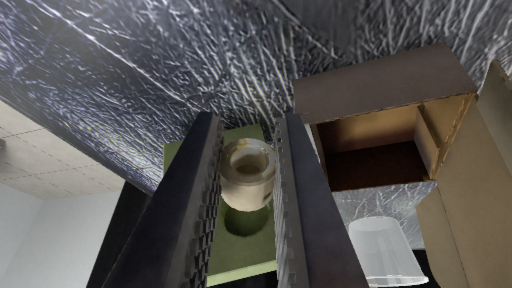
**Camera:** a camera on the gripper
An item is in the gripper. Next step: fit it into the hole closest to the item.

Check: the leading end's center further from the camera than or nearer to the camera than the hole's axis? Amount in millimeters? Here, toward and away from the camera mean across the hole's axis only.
4.2 mm nearer
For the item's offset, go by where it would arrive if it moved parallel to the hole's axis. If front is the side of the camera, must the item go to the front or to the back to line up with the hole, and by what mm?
To the back, 4.2 mm.
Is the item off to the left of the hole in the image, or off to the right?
It's off to the right.
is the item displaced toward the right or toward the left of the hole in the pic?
toward the right
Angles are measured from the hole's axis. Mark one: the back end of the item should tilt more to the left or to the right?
left
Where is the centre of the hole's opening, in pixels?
(244, 210)
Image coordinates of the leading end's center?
(247, 188)
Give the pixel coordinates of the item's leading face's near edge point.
(256, 211)
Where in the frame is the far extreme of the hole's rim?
(237, 189)
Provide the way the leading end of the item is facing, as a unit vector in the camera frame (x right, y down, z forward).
[-0.03, 0.68, 0.74]
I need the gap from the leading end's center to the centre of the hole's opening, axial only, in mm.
29.6
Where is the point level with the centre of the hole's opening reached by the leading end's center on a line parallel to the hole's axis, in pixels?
(255, 216)
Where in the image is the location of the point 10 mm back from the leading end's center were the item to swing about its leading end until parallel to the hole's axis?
(243, 174)
